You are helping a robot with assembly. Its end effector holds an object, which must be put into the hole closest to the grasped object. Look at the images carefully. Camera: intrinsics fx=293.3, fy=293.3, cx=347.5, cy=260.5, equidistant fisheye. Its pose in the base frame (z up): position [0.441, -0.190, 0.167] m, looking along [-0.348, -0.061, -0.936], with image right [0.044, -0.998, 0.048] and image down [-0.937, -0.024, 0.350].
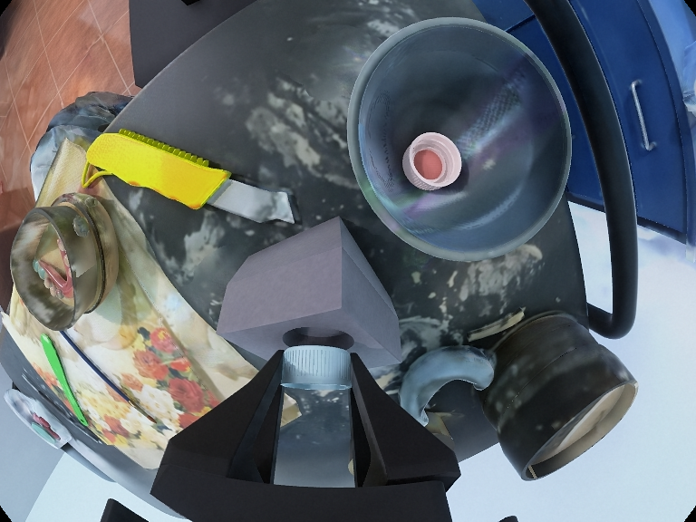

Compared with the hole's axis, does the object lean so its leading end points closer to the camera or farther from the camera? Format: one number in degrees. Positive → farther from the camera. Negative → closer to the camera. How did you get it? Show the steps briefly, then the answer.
If it were straight, the object would be seen about 70° from end-on
It's seen about 78° from end-on
Its back end leans 78 - 70 = 8° farther from the camera, so its leading end points closer to the camera
Answer: -8
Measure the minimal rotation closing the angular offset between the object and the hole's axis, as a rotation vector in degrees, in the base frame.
[0, 8, 0]
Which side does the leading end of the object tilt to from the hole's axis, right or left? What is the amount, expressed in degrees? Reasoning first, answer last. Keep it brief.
Leading end at x=316, y=352
10 mm back along its center line: x=316, y=373
If it were straight, that would be at x=316, y=373
The difference has a component of 0.3 px right
At about 2.25 px/mm, that's 0.3 / 2.25 = 0.1 mm
Its back end leans asin(0.1 / 10) = 1° that way, so its leading end points left
Answer: 1° left
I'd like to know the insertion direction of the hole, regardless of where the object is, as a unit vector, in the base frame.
[0.53, -0.01, -0.85]
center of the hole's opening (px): x=318, y=341
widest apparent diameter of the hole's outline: 72 px
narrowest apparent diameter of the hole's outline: 27 px
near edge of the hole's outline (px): x=318, y=326
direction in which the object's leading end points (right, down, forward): [0.00, -0.87, 0.50]
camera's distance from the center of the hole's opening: 13.8 cm
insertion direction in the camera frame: [-0.01, -0.79, 0.61]
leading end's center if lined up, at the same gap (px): x=317, y=352
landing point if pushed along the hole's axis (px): x=317, y=341
